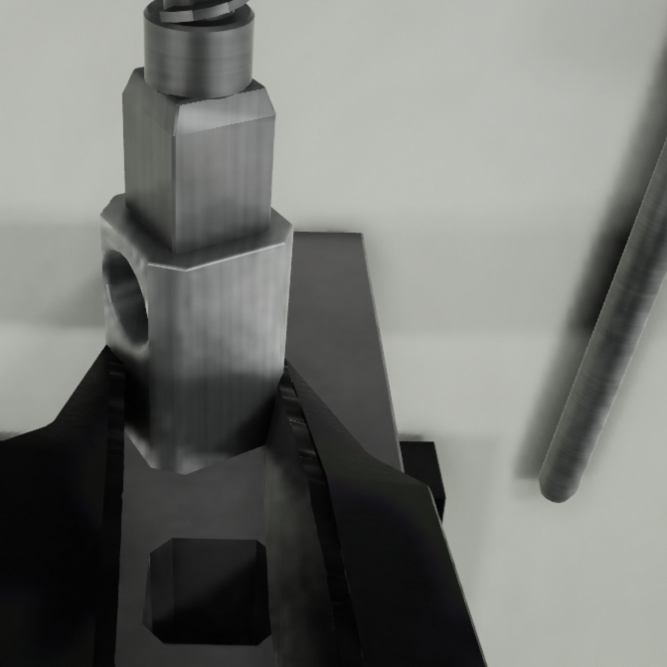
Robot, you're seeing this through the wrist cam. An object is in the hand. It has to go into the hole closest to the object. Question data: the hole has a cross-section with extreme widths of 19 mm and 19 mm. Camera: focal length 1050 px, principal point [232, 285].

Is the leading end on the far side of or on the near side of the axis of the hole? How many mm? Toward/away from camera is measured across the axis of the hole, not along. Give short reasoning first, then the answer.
Leading end at [194, 417], hole at [212, 588]
Gap along the axis ≈ 32.0 mm
Pushed straight in, it lands at [194, 588]
Its miss has a component of 0.4 px to the far side
Scale that way ≈ 5.55 px/mm
Offset = 0.4 / 5.55 = 0.1 mm
So: 0.1 mm to the far side
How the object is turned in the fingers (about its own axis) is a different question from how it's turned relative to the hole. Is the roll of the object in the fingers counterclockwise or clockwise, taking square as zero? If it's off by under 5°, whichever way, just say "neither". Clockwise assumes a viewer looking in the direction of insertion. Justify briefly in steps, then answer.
Across its leading end, its midline runs from [129, 439] to [255, 396]
Square in the fingers, that would run from [122, 418] to [265, 416]
So it's rolled about 27° counterclockwise
So: Counterclockwise
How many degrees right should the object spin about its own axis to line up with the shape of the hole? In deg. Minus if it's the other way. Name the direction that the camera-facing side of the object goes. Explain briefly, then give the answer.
Across its leading end, its midline runs from [129, 439] to [255, 396]
Matched to the hole, that would run from [122, 414] to [265, 419]
So it's rolled about 31° right
So: -31
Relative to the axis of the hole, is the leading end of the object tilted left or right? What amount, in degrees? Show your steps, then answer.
Leading end at [194, 417]
50 mm back along its center line: [198, 33]
If it were straight, that would be at [192, 33]
The difference has a component of 6.9 px right
At about 10.03 px/mm, that's 6.9 / 10.03 = 0.7 mm
Its back end leans asin(0.7 / 50) = 1° that way, so its leading end points left
So: 1° left
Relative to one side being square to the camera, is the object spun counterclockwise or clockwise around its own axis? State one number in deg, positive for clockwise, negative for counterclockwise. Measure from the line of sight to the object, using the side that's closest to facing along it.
-29
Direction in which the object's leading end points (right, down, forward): [-0.03, 0.84, 0.55]
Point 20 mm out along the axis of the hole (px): [213, 486]
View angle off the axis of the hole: 40°
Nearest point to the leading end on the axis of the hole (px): [213, 417]
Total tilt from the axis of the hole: 1°
